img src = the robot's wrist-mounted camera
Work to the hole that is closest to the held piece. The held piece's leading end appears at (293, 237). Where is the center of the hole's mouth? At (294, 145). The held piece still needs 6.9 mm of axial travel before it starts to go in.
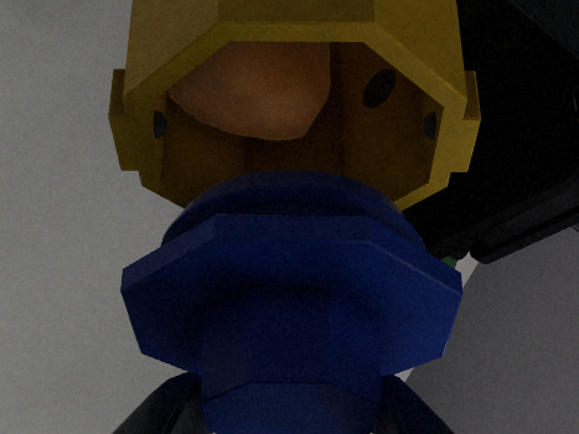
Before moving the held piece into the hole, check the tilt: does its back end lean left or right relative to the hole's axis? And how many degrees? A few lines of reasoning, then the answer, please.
Leading end at (293, 237)
20 mm back along its center line: (291, 358)
If it were straight, that would be at (293, 356)
The difference has a component of 2.3 px left
At about 7.13 px/mm, that's 2.3 / 7.13 = 0.3 mm
Its back end leans asin(0.3 / 20) = 1° that way, so its leading end points right
Final answer: Left, 1 degree
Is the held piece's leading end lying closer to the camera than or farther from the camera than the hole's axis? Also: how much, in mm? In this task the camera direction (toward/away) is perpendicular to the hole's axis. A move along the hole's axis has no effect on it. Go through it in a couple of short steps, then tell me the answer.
Leading end at (293, 237), hole at (294, 145)
Gap along the axis ≈ 6.9 mm
Pushed straight in, it lands at (293, 200)
Its miss has a component of 54.5 px farther from the camera
Scale that way ≈ 4.23 px/mm
Offset = 54.5 / 4.23 = 12.9 mm
Final answer: Farther, 12.9 mm
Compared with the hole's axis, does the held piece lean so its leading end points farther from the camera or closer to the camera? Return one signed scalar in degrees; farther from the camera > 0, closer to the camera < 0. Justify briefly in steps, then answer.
If it were straight, the held piece would be seen about 56° from end-on
It's seen about 58° from end-on
Its back end leans 58 - 56 = 2° farther from the camera, so its leading end points closer to the camera
Final answer: -2
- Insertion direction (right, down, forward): [-0.01, -0.88, 0.48]
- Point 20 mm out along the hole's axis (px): (295, 265)
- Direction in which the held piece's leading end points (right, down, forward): [0.00, -0.89, 0.45]
